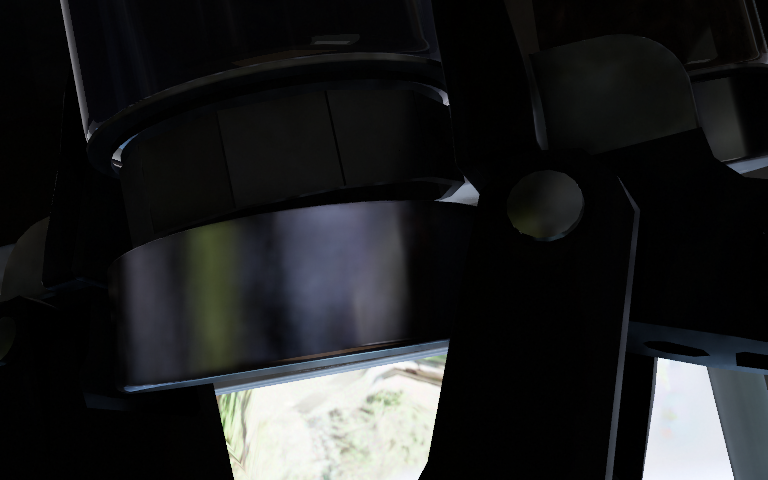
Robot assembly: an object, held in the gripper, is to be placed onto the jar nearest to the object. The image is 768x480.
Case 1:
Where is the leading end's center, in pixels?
x=311, y=254
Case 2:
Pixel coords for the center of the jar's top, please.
x=305, y=221
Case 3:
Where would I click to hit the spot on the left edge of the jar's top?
x=141, y=254
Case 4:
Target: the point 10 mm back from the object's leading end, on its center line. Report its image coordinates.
x=322, y=341
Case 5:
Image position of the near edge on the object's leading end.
x=303, y=206
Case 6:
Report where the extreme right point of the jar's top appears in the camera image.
x=460, y=190
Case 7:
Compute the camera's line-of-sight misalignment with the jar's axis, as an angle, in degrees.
83°
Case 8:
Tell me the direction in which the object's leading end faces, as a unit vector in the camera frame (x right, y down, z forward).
[-0.15, -0.97, 0.19]
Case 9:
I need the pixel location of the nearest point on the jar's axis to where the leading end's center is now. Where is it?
x=312, y=254
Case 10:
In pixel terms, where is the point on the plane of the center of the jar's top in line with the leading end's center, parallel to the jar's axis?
x=304, y=221
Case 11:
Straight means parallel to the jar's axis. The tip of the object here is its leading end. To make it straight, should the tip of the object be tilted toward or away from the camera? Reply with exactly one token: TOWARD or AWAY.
TOWARD
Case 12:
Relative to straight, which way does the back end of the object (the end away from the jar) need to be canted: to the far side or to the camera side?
Far side
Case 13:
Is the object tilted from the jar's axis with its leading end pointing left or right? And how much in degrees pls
Right, 4°
